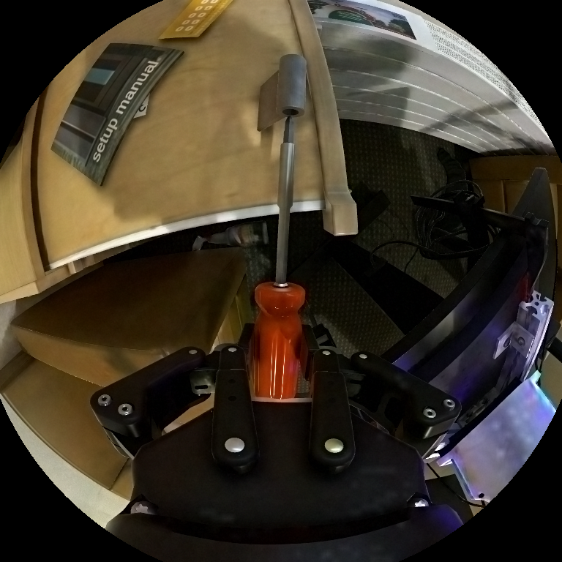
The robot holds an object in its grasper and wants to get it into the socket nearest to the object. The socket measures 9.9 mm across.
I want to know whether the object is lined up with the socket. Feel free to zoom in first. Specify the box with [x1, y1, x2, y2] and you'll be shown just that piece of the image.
[240, 80, 340, 180]
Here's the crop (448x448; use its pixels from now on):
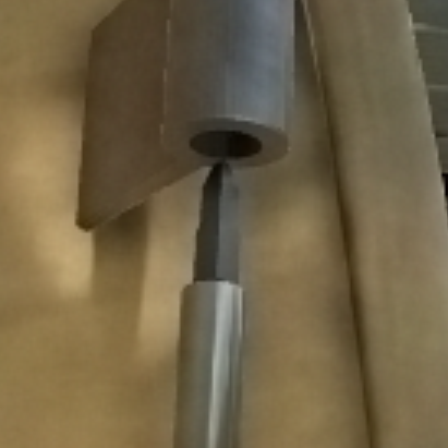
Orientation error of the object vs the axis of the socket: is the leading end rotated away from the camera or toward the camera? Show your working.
If it were straight, the object would be seen about 66° from end-on
It's seen about 57° from end-on
Its rear end leans 66 - 57 = 9° toward the camera, so its leading end points away from the camera
Answer: Away
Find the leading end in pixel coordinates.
(221, 164)
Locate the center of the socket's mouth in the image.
(225, 144)
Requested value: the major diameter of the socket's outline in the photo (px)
74 px
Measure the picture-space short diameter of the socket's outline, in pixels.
28 px
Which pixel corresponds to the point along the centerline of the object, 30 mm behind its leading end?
(211, 349)
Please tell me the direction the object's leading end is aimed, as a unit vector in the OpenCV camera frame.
[0.05, -0.98, -0.21]
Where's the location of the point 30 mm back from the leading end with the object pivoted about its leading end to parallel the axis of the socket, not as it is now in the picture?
(212, 358)
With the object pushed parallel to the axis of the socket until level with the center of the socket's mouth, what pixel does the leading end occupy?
(222, 153)
